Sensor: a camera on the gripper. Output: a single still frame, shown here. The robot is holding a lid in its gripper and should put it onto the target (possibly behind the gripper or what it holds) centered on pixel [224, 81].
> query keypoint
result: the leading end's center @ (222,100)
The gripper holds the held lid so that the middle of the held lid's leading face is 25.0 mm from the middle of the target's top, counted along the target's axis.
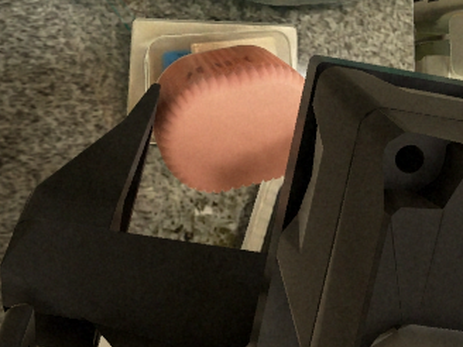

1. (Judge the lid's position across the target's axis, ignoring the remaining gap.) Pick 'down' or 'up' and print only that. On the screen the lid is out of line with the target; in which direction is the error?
down
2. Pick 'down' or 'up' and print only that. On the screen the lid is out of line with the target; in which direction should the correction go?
up
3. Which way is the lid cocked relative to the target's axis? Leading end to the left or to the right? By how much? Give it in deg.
left, 1.3 degrees
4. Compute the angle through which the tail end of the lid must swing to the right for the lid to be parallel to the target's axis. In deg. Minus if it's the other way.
-1.3
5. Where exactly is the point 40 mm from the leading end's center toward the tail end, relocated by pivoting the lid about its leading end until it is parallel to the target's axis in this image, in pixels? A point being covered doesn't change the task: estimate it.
(246,110)
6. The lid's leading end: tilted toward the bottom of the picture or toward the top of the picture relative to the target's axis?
up
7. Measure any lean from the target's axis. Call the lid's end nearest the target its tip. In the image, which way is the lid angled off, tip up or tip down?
Tip up
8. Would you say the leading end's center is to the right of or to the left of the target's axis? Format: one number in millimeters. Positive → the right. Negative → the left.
-7
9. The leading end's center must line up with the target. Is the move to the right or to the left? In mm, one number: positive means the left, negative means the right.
-7
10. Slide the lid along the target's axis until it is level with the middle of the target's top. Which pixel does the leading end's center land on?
(211,96)
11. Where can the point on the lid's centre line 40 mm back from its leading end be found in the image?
(248,128)
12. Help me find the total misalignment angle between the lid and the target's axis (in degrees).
9.2 degrees
